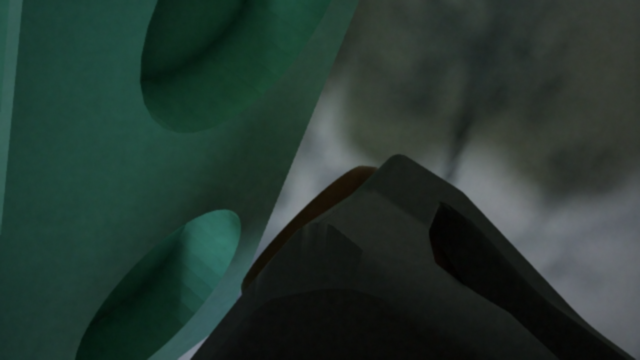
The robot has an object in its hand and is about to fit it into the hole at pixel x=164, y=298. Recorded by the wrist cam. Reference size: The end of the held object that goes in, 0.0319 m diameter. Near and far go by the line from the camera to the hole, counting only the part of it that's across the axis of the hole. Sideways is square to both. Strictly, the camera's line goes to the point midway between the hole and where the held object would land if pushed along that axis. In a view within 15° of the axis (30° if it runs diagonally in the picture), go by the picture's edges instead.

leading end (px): (303, 227)
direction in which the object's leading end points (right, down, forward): [-0.71, -0.68, 0.18]
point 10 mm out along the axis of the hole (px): (212, 341)
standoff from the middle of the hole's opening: 6.5 mm
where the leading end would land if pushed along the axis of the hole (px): (274, 204)
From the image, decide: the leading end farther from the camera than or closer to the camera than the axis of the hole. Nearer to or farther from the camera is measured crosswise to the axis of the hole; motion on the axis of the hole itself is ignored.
farther
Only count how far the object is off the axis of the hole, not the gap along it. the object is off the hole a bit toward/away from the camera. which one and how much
away, 10.5 mm
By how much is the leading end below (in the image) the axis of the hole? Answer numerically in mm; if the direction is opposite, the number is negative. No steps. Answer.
-22.1
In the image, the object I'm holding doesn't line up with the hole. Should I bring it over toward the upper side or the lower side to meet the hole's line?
lower
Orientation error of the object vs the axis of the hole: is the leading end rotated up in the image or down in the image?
up
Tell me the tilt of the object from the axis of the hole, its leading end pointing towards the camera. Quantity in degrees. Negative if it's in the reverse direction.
7
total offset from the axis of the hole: 24.5 mm
